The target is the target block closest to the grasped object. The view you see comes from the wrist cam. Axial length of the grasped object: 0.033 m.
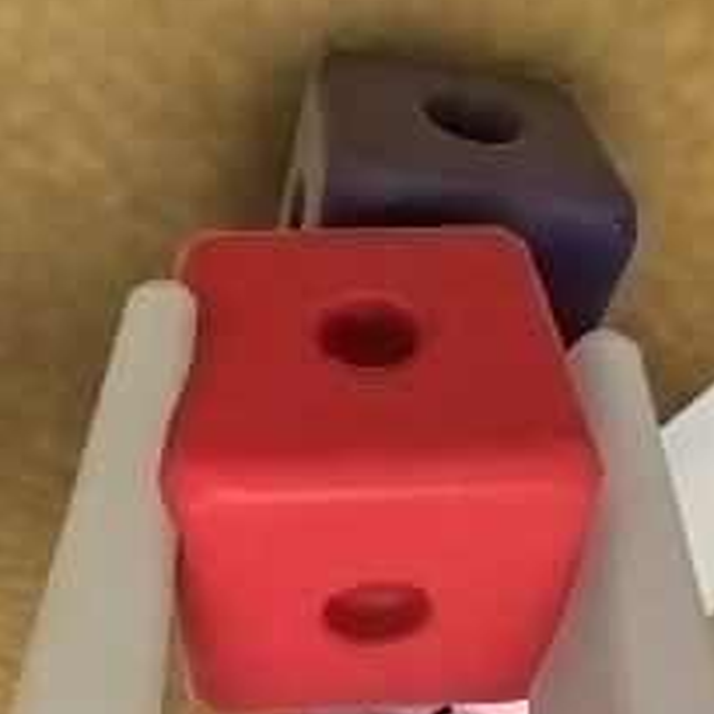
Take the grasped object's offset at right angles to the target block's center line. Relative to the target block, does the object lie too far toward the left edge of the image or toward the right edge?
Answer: It lies too far toward the left edge.
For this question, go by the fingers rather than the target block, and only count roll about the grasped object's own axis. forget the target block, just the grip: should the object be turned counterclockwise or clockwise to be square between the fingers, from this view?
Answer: clockwise
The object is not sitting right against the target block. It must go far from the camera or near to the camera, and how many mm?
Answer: Far from the camera, by 3.0 mm.
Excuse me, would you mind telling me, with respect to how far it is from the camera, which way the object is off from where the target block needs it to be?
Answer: Too near the camera
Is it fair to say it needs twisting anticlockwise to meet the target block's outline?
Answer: No
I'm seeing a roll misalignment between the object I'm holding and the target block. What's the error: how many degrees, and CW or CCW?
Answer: 10.6° CCW
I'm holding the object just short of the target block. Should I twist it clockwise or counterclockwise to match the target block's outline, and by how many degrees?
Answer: Clockwise, 10.6 degrees.
